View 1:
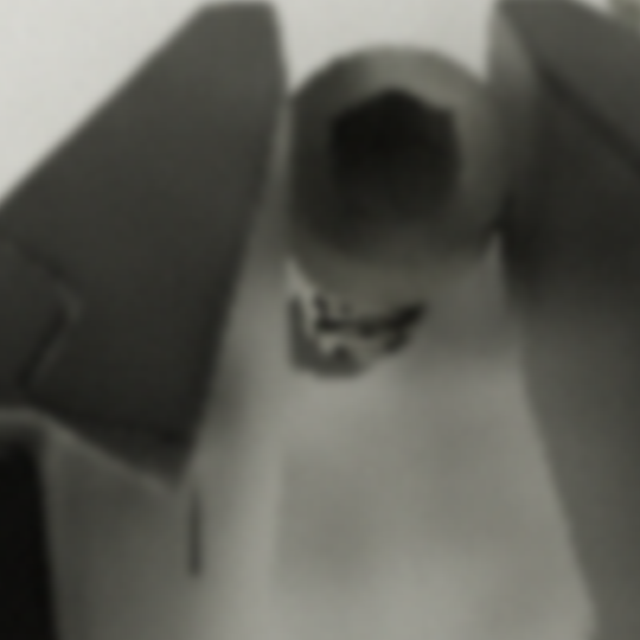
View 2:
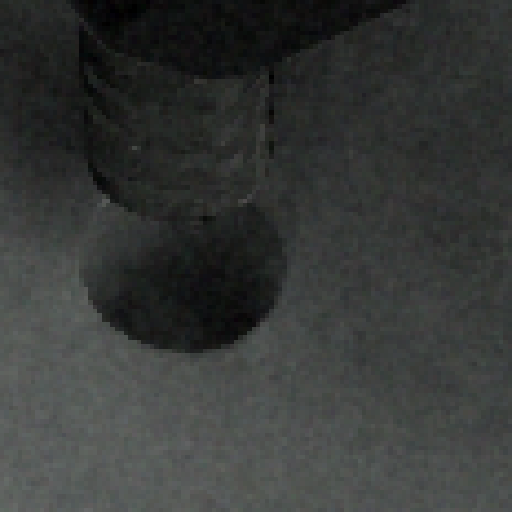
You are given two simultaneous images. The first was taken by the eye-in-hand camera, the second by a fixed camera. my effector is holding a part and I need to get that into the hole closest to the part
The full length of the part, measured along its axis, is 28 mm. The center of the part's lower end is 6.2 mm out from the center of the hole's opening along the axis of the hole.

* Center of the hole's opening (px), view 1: (334, 314)
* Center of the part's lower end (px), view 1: (360, 301)
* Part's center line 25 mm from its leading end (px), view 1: (391, 173)
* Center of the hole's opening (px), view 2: (181, 262)
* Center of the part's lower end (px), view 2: (179, 152)
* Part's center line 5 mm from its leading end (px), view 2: (177, 87)
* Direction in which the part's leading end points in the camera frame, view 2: [0.02, 0.59, 0.81]
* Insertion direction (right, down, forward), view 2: [-0.04, 0.57, 0.82]
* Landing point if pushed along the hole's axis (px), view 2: (173, 228)
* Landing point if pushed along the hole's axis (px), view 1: (359, 322)
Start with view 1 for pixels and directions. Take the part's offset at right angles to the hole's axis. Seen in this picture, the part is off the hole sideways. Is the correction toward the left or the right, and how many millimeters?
Toward the left, 2 mm
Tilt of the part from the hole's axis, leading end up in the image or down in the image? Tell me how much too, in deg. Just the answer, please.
Down, 2°
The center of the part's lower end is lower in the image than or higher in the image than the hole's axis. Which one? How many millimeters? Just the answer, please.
Lower, 1 mm
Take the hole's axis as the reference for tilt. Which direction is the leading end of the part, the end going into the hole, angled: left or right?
left
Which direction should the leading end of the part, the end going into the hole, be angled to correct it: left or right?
right
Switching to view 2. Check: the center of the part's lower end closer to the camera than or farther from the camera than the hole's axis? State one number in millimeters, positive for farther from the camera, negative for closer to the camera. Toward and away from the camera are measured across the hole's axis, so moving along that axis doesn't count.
2
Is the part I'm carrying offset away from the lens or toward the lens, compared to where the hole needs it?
It's offset away from the lens.
